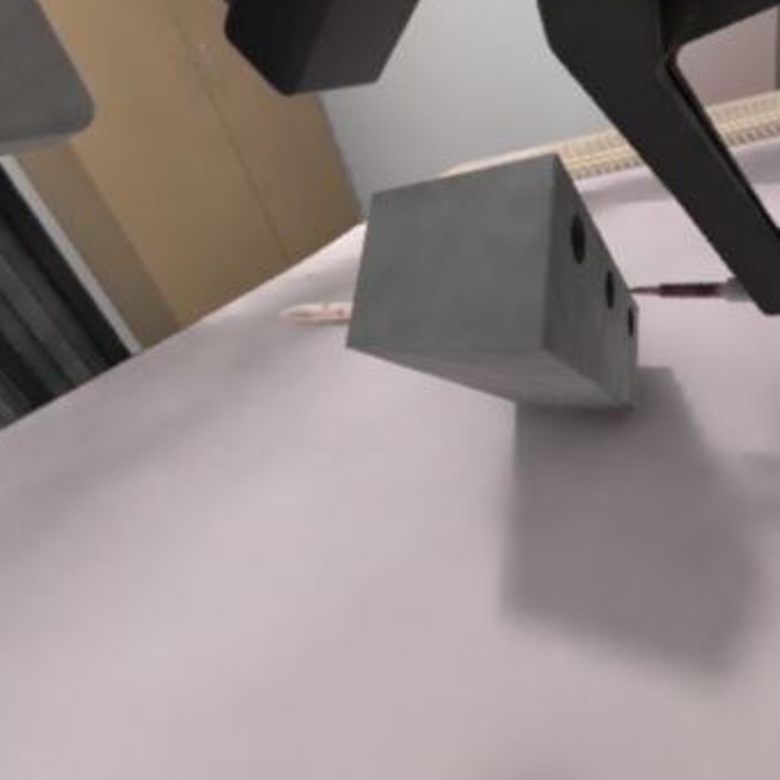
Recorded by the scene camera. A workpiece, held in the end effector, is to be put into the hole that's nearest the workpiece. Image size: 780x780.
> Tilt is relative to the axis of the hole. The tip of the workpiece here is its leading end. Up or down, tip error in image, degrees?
Up 3°
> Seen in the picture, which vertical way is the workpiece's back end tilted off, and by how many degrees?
Down, 3°
